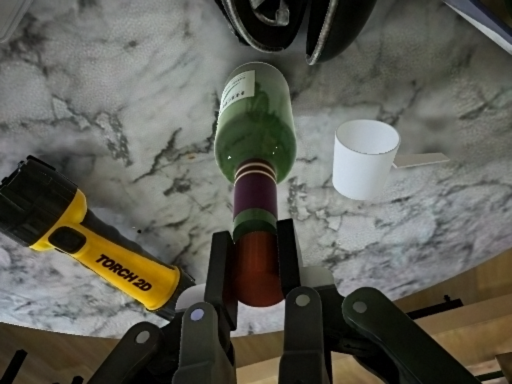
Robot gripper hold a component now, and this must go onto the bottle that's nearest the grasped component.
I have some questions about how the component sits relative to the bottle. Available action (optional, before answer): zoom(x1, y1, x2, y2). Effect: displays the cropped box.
zoom(180, 170, 320, 310)
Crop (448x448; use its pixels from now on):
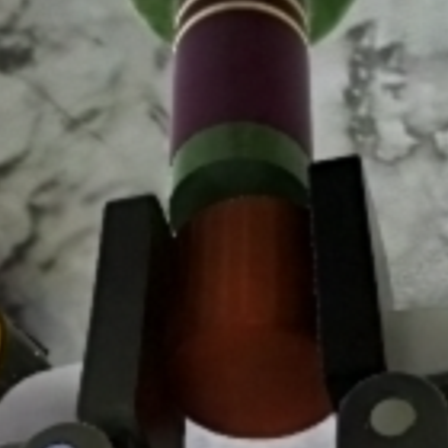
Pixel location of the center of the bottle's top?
(241, 213)
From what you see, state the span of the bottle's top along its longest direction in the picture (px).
146
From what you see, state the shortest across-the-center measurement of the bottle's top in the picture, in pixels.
107
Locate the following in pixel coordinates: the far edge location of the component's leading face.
(255, 317)
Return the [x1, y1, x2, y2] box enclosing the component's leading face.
[169, 194, 342, 316]
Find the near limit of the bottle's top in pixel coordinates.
(240, 157)
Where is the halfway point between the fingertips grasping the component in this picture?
(250, 227)
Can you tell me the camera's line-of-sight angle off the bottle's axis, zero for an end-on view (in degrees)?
43.0
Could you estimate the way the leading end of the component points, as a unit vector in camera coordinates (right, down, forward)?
[0.00, -0.61, 0.80]
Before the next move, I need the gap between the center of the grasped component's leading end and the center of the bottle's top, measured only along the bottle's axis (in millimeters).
6
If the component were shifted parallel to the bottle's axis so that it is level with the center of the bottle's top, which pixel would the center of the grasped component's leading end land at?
(255, 227)
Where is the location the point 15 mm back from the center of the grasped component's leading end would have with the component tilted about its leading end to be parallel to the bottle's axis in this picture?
(256, 341)
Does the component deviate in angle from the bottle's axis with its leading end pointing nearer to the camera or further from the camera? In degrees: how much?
0.7° nearer
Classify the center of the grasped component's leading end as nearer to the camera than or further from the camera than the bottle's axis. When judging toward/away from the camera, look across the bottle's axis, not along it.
further
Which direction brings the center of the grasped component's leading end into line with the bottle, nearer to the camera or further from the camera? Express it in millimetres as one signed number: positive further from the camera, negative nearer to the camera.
-3
